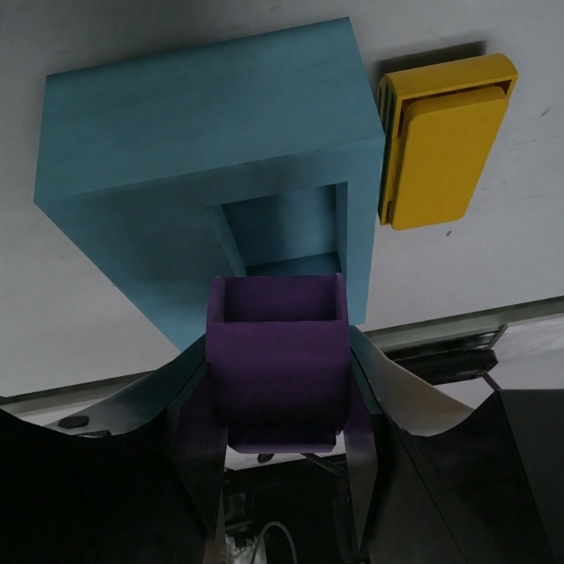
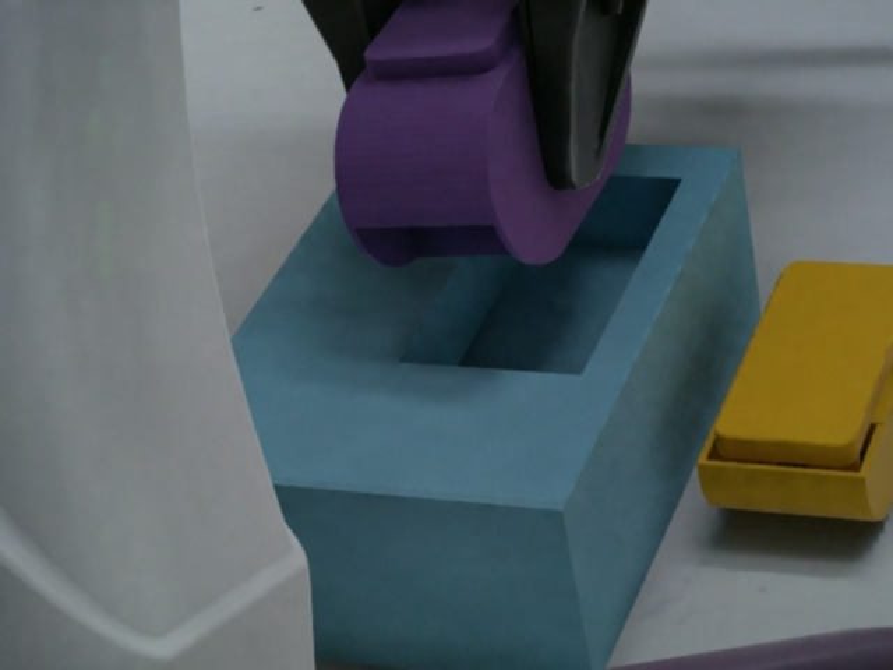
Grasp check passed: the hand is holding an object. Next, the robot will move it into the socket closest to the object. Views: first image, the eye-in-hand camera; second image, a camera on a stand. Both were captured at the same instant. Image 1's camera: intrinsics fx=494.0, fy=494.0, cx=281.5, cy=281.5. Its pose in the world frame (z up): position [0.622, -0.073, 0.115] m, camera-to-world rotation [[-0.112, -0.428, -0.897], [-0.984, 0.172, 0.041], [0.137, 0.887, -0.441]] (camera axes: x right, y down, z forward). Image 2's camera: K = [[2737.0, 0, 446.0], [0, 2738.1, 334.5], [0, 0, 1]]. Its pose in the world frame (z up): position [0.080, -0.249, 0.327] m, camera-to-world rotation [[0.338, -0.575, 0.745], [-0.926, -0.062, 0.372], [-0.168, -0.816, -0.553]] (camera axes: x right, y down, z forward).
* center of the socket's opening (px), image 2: (545, 267)
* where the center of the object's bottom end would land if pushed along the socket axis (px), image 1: (276, 259)
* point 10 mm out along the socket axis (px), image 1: (293, 287)
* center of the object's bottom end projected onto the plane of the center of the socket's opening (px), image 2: (527, 264)

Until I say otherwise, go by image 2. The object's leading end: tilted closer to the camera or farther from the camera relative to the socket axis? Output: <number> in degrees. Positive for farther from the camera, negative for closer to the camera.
-1

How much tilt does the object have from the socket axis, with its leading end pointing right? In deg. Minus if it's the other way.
8

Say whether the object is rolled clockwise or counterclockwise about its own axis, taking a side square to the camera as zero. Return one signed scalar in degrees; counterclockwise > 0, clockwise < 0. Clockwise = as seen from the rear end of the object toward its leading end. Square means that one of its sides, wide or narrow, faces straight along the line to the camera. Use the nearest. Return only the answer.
-33
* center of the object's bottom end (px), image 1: (281, 296)
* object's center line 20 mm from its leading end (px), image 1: (282, 363)
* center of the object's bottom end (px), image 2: (517, 208)
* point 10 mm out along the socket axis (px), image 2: (537, 223)
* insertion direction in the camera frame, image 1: [-0.14, -0.89, 0.44]
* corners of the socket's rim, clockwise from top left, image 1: (204, 207), (347, 181), (346, 292), (250, 309)
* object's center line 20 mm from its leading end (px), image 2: (486, 121)

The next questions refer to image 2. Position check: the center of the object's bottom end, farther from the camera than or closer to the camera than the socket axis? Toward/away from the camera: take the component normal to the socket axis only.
farther

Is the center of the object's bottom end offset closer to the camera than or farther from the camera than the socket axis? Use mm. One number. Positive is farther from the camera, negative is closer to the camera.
2.2

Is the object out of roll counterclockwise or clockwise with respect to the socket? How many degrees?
4° clockwise

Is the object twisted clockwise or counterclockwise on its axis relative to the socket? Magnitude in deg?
4° clockwise
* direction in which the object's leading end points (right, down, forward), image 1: [-0.01, -0.92, 0.40]
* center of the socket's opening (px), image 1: (289, 258)

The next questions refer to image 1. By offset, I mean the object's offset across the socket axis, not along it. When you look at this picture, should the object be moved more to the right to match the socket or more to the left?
right

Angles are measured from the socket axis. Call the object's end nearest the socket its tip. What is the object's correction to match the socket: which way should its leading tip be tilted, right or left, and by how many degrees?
Left, 8 degrees

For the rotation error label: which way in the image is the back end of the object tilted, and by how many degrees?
Left, 8°
